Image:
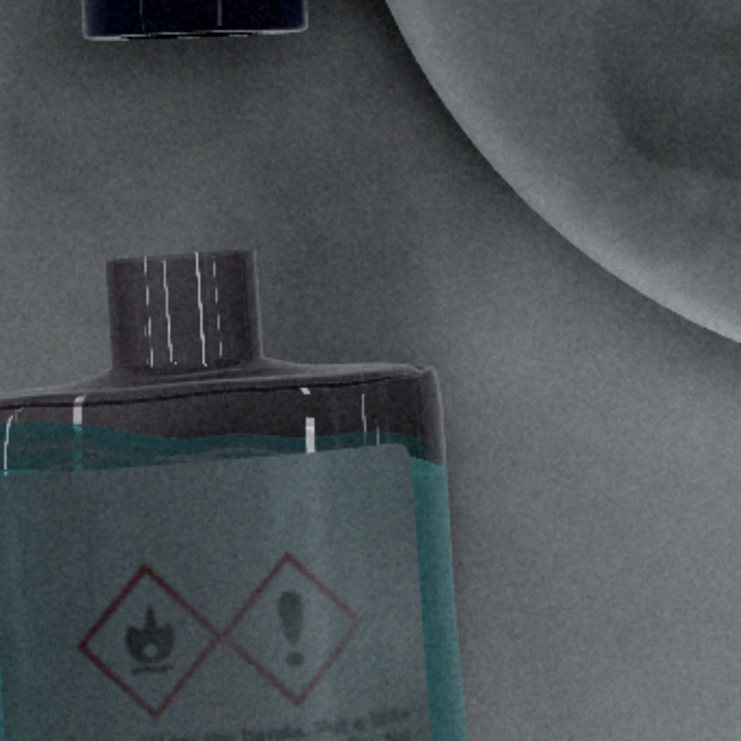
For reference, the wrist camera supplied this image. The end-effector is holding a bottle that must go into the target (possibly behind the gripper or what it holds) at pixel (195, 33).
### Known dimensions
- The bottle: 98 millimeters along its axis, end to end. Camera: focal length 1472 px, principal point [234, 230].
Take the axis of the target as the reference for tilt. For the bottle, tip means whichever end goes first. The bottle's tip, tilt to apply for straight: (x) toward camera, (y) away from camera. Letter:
x
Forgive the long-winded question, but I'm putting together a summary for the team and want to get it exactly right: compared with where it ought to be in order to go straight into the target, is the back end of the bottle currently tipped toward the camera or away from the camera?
Toward
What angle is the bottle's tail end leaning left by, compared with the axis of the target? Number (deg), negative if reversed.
-1
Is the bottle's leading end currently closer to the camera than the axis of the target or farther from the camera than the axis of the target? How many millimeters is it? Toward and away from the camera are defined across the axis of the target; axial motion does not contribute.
Can't tell exactly from this view: somewhere between 7.0 mm closer and 15.0 mm farther. I'd look again from closer, or from another side.
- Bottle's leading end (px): [179, 256]
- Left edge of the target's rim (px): [118, 37]
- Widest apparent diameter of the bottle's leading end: 152 px
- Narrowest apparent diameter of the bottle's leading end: 6 px
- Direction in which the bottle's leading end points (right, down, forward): [-0.07, -1.00, 0.05]
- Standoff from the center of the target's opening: 21.9 mm
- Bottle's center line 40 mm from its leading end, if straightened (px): [203, 647]
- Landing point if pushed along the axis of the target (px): [166, 34]
